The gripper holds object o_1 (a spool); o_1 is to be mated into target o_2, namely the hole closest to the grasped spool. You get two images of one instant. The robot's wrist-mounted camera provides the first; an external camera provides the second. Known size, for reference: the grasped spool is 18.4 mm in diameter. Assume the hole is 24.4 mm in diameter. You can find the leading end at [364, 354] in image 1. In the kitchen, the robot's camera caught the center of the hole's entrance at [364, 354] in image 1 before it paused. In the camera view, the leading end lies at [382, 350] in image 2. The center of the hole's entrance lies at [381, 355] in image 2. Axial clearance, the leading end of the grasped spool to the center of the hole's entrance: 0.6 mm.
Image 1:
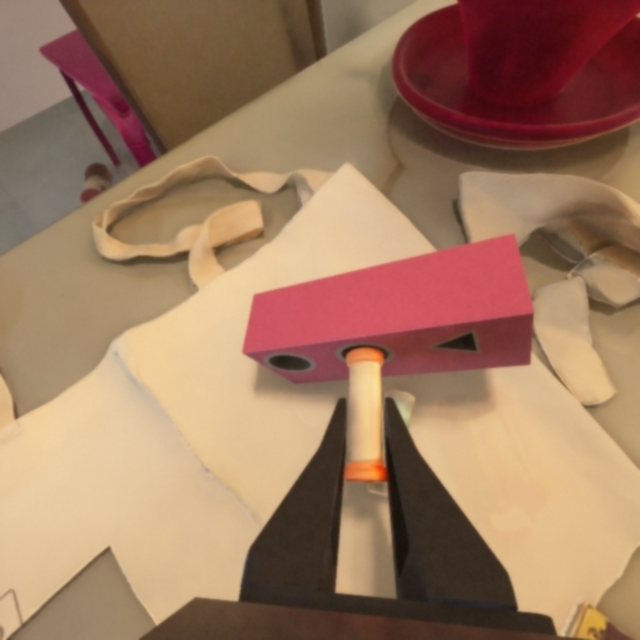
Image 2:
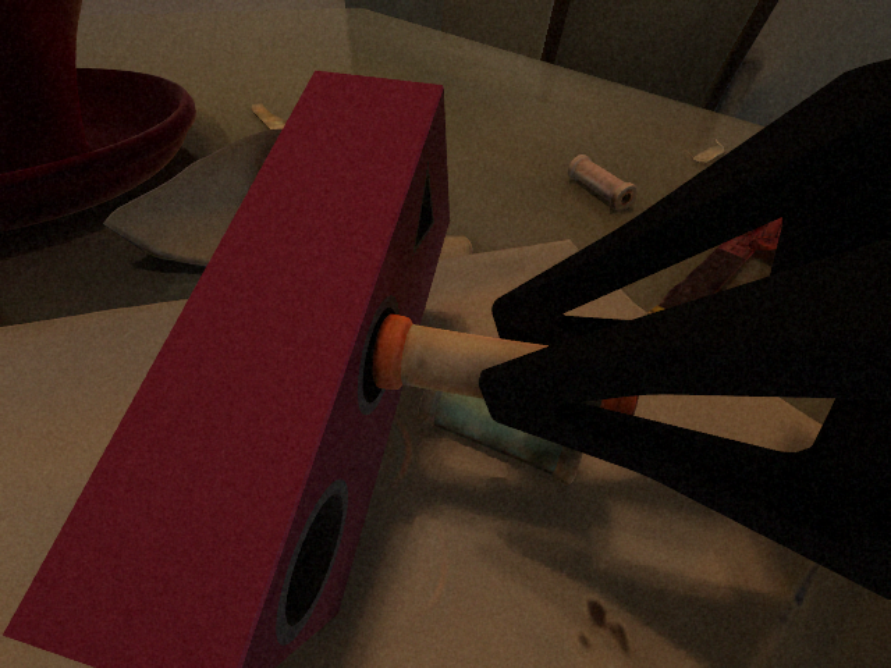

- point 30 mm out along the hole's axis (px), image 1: [363, 414]
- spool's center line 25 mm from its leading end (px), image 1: [365, 403]
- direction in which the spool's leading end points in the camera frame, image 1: [0.06, -0.86, 0.50]
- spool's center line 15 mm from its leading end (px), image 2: [441, 359]
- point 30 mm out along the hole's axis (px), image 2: [498, 379]
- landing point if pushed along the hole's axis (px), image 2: [380, 349]
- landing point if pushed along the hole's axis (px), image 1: [364, 353]
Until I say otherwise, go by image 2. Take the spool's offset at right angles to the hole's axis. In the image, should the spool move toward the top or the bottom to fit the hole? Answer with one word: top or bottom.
bottom
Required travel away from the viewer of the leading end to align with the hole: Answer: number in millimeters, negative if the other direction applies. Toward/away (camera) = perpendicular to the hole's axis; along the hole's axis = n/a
1.6
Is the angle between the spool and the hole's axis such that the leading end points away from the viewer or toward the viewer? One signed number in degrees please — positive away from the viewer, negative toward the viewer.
1
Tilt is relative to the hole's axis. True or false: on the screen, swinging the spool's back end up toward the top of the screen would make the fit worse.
True
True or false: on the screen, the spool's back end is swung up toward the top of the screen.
True
